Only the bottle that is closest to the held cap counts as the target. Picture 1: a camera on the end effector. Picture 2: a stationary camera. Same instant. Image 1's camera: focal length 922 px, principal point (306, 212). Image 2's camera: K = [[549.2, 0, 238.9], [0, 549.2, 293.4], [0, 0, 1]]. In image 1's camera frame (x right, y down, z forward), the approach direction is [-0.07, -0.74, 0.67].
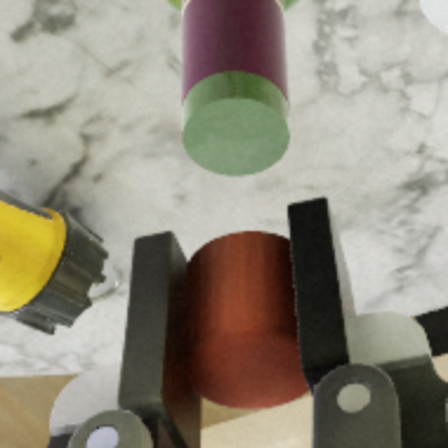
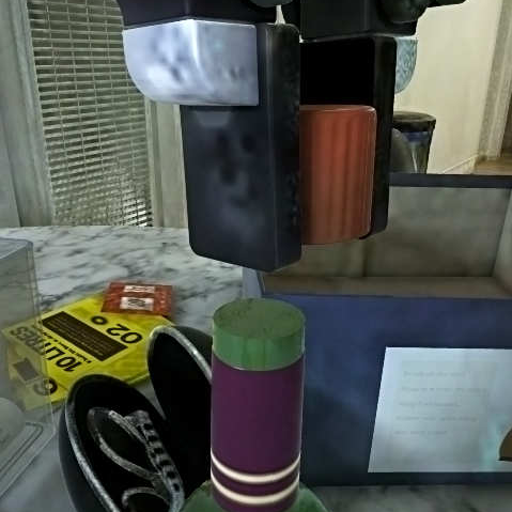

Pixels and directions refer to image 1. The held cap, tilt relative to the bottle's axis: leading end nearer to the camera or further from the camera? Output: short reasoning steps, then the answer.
If it were straight, the held cap would be seen about 52° from end-on
It's seen about 48° from end-on
Its back end leans 52 - 48 = 4° nearer to the camera, so its leading end points further from the camera
Answer: Further
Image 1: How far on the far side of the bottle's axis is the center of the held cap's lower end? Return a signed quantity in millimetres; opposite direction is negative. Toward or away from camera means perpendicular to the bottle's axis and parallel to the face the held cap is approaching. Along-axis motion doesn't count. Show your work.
Image 1: leading end at (250, 275), bottle at (236, 139)
Image 2: leading end at (305, 228), bottle at (259, 316)
Let g be the gap along the axis, d the offset away from image 1's camera, and s the offset to the right in image 1
s ≈ 1.9 mm
In image 1 it looks 24.9 mm out along the axis: 0.69 g + 0.73 d - 0.01 s = 24.9
In image 2 it looks 17.0 mm out along the axis: 0.9 g - 0.36 d + 0.25 s = 17.0
Solving: g = 23.2 mm, d = 12.2 mm
Answer: 12.2
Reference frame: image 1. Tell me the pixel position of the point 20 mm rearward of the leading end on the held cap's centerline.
(254, 364)
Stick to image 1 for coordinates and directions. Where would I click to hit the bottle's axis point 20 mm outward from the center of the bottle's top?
(238, 217)
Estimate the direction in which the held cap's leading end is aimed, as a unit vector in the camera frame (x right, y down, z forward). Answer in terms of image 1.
[-0.07, -0.70, 0.71]
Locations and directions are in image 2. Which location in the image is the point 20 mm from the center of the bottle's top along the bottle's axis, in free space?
(260, 230)
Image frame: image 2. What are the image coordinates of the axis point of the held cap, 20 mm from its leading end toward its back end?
(307, 118)
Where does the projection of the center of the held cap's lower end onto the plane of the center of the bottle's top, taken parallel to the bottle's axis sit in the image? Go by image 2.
(299, 337)
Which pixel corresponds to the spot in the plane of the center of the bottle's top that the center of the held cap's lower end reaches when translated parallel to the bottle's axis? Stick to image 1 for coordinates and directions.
(247, 183)
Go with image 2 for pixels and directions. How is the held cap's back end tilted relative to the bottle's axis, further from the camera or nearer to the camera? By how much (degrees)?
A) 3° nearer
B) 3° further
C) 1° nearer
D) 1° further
B
